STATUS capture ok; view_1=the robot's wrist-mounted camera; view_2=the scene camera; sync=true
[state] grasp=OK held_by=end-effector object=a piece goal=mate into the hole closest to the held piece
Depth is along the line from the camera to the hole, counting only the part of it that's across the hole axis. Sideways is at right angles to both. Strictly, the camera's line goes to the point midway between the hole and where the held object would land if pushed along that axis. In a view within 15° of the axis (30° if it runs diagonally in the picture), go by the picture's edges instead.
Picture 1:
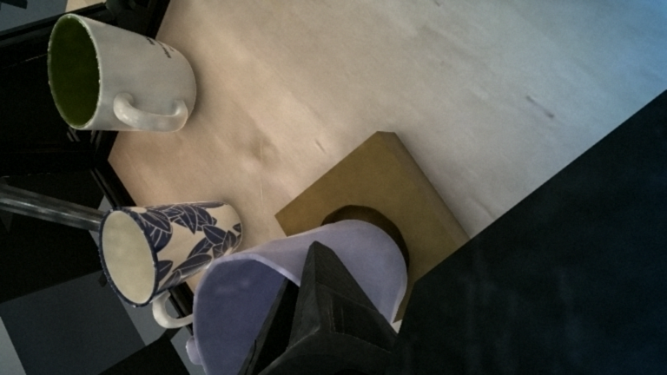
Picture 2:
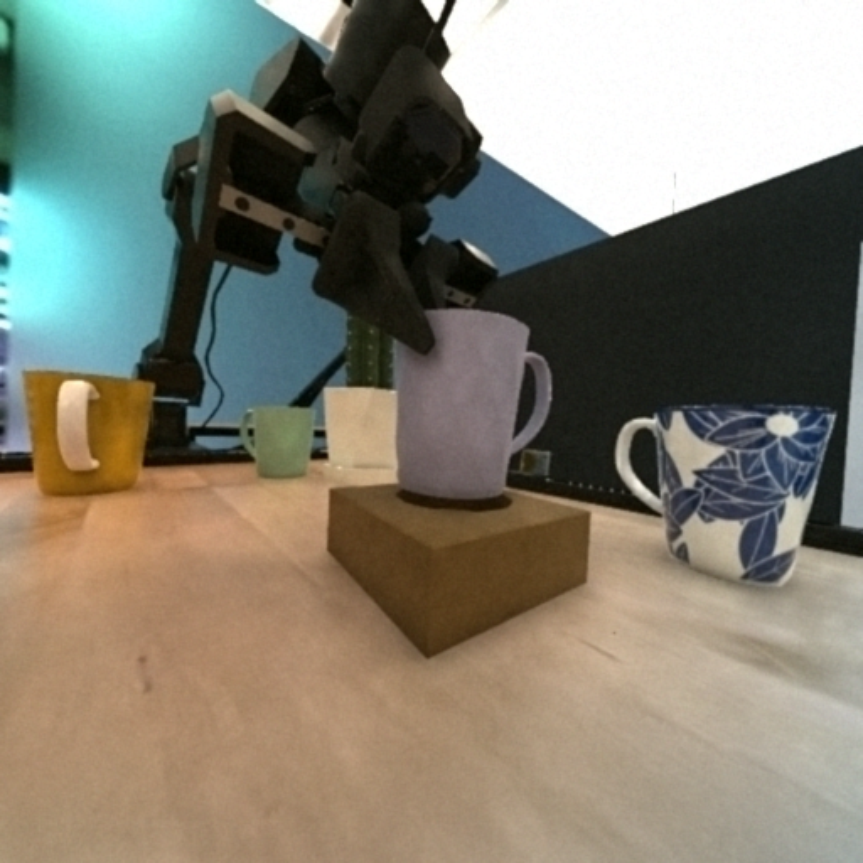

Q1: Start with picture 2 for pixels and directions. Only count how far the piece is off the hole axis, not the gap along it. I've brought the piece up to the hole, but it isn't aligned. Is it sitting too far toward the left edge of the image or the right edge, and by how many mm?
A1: The left edge, 3 mm

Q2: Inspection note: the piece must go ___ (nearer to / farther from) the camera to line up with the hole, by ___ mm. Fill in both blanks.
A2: Nearer to, 7 mm

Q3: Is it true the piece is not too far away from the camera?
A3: No

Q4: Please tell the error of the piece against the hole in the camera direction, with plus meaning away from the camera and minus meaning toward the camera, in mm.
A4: +7 mm
